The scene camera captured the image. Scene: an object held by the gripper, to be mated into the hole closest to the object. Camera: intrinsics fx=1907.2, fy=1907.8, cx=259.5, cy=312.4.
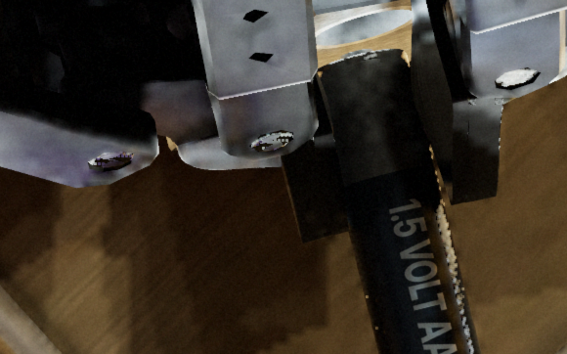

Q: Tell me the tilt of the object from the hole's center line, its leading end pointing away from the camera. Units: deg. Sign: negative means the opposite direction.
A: -3
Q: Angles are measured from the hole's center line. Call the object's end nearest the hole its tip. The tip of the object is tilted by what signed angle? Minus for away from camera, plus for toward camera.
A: +3°
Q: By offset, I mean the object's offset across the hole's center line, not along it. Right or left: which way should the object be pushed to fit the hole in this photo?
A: It should be pushed to the right.
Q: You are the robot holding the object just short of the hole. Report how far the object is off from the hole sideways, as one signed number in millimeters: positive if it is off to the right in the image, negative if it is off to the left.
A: -2 mm
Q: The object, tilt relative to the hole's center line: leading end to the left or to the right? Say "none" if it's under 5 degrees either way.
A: none
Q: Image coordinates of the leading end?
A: (355, 53)
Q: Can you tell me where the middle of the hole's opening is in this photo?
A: (363, 27)
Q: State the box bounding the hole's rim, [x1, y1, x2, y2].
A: [313, 9, 414, 45]
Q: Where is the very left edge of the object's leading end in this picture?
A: (308, 65)
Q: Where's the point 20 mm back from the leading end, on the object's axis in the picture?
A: (389, 189)
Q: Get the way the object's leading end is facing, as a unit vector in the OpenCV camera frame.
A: [-0.24, -0.97, 0.04]
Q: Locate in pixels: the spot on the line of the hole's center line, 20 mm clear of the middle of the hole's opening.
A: (400, 162)
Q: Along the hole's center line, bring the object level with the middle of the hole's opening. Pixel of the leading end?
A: (349, 32)
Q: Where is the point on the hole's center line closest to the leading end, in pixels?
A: (369, 49)
